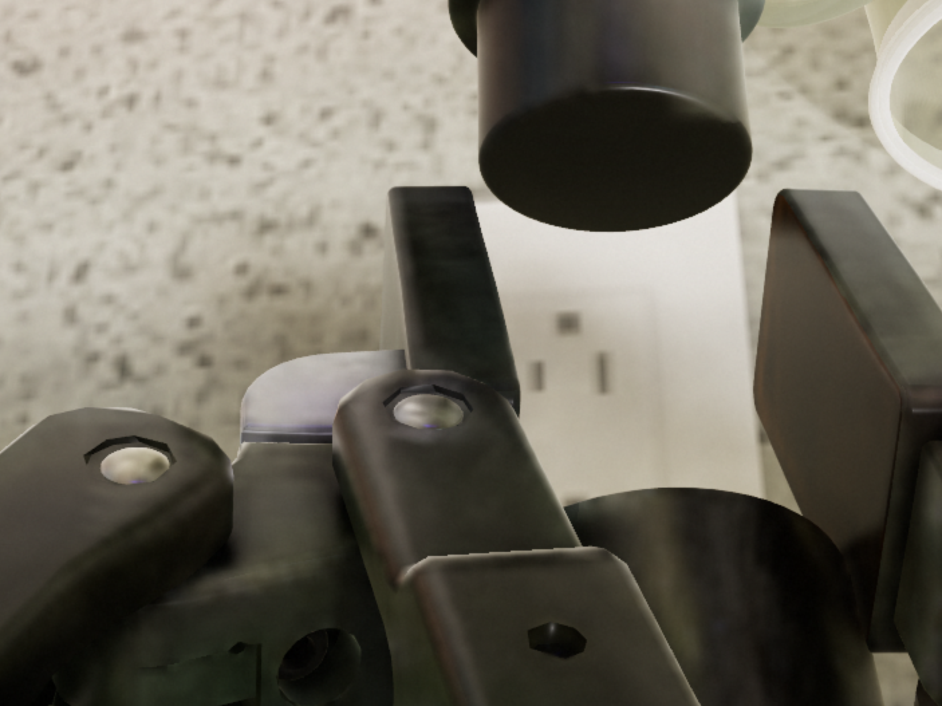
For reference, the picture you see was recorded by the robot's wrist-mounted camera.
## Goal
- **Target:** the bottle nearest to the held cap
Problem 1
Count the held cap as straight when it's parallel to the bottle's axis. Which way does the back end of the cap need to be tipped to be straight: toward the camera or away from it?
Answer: The back end needs to be tipped away from the camera.

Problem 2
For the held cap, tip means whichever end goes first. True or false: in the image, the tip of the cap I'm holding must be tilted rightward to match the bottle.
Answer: True

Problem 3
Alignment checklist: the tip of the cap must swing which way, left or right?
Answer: right

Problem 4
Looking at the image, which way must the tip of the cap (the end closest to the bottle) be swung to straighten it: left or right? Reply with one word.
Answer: right

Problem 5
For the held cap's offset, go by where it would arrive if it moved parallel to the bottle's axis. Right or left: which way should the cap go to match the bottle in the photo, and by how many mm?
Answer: Left, 1 mm

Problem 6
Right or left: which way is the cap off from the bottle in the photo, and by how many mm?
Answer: Right, 1 mm

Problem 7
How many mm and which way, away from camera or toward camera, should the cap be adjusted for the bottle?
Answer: 4 mm away from the camera.

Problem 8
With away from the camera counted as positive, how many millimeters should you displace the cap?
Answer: 4 mm
